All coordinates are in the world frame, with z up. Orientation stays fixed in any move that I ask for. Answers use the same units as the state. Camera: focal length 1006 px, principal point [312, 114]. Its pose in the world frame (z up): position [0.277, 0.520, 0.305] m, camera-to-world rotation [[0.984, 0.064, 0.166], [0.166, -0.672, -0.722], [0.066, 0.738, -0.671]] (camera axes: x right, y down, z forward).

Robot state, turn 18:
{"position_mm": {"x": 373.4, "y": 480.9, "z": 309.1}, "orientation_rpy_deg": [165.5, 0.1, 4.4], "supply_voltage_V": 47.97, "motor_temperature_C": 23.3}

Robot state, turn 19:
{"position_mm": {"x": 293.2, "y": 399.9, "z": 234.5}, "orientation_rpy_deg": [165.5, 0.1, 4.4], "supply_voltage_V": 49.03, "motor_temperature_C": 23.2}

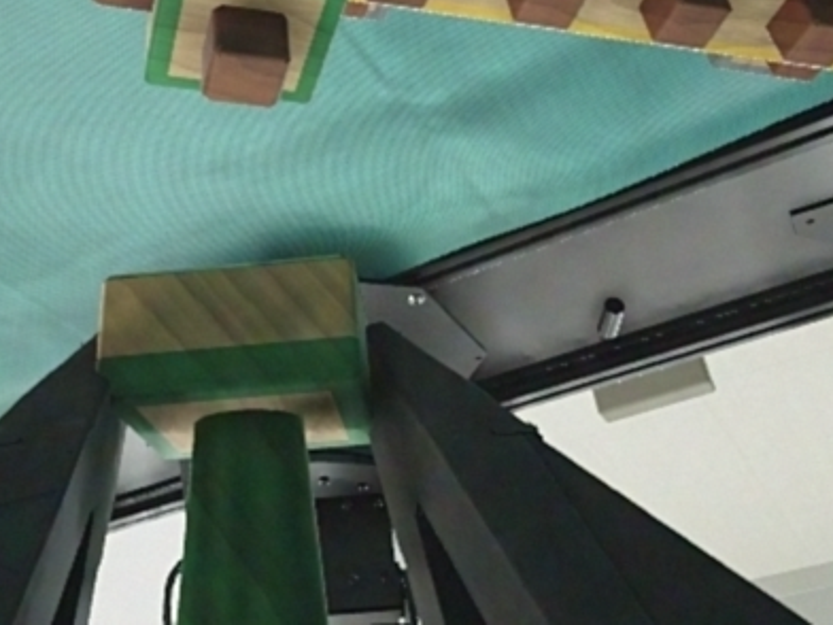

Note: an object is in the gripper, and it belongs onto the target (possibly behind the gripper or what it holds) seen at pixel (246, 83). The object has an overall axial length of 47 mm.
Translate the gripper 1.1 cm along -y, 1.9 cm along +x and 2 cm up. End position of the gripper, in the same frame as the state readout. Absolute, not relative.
{"x": 312.2, "y": 388.9, "z": 254.5}

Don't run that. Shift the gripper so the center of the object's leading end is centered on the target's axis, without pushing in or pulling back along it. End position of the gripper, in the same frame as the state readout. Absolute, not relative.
{"x": 294.2, "y": 397.9, "z": 234.5}

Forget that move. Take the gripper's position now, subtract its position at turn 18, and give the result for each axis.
{"x": -80.2, "y": -81.0, "z": -74.6}

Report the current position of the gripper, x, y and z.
{"x": 293.2, "y": 399.9, "z": 234.5}
